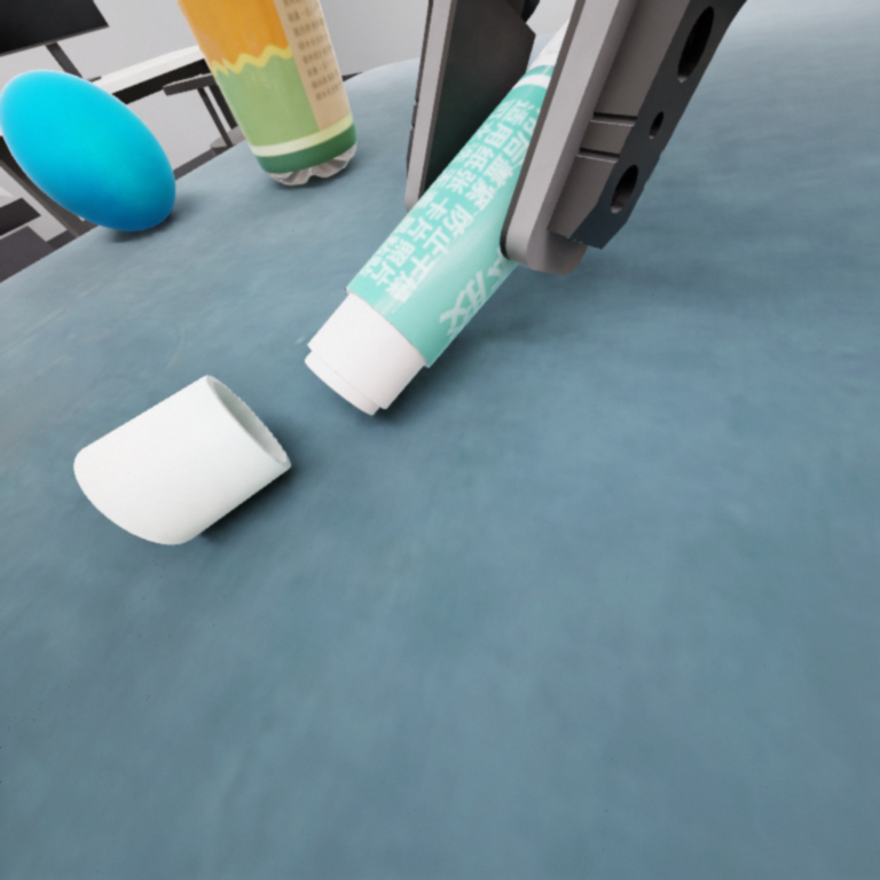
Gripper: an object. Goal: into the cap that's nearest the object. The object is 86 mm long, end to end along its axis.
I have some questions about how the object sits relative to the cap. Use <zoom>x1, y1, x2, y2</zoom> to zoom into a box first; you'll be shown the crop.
<zoom>50, 110, 510, 570</zoom>
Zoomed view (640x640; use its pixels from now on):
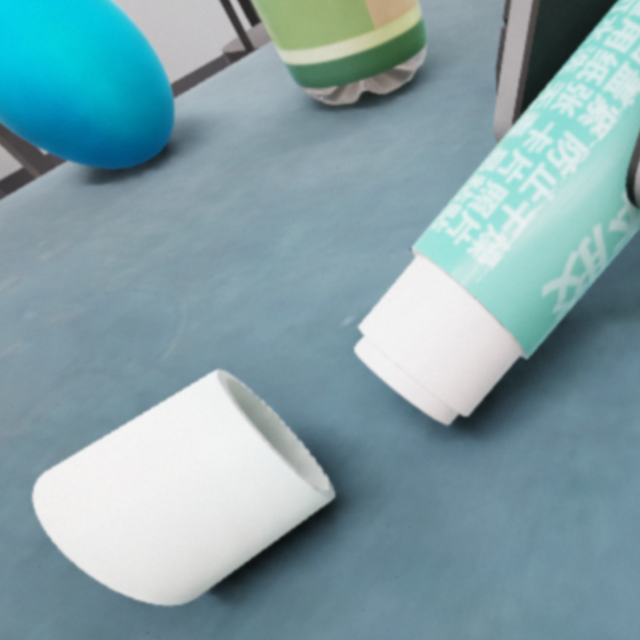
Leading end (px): (403, 388)
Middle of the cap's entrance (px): (281, 436)
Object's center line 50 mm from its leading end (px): (607, 147)
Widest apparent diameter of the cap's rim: 151 px
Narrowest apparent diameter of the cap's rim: 23 px
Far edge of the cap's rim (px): (291, 432)
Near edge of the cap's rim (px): (268, 442)
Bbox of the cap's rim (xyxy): [225, 378, 329, 490]
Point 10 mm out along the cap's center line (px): (336, 400)
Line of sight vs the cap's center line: 81°
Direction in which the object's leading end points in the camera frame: [-0.66, 0.75, 0.04]
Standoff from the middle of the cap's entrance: 19.4 mm
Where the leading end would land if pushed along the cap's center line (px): (297, 460)
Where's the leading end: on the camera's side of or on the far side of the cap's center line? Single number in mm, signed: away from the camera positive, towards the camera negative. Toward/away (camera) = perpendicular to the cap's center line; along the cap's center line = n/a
-4.6
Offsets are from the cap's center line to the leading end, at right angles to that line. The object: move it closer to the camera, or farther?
Farther
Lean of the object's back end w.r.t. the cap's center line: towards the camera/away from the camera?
Towards
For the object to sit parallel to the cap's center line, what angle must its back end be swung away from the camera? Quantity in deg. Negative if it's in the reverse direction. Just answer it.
12
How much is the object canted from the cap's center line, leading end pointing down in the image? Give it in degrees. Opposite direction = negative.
15
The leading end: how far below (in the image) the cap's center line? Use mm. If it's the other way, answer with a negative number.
4.2
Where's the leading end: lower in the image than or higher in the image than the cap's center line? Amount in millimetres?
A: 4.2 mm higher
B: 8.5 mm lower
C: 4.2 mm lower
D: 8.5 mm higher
C
